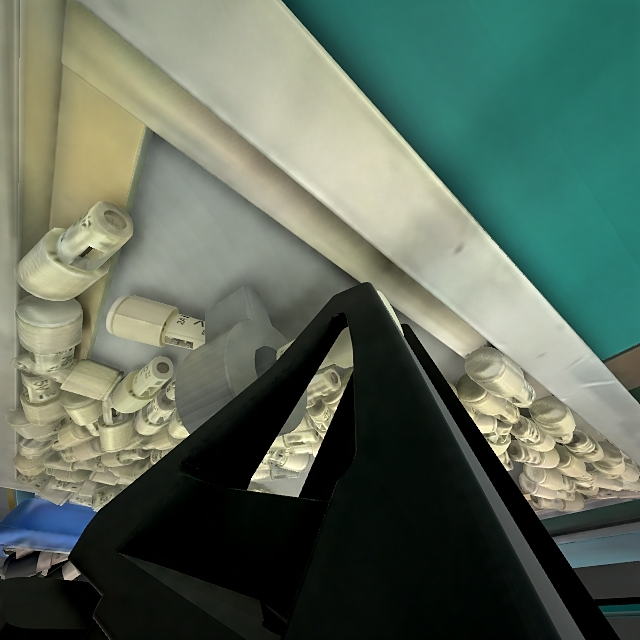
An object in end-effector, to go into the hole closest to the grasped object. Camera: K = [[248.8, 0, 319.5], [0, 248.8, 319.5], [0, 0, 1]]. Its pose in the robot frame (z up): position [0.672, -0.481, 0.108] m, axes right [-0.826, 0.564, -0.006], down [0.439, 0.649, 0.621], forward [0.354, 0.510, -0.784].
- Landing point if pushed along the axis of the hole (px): (274, 371)
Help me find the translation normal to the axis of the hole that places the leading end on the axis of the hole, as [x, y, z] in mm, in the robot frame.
[0.0, -0.4, 0.3]
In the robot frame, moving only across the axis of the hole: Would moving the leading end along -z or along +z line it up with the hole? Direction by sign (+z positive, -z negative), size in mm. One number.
0.3
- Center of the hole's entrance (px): (273, 371)
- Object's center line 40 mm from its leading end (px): (378, 321)
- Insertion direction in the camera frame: [-0.83, 0.44, 0.35]
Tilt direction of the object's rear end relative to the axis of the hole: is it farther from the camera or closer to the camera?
Closer
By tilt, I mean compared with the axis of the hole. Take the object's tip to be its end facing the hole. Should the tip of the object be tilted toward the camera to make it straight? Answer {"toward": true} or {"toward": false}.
{"toward": true}
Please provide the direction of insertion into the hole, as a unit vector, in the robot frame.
[1.00, 0.00, 0.00]
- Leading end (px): (286, 365)
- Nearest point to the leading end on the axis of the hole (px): (285, 365)
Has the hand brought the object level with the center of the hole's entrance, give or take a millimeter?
No
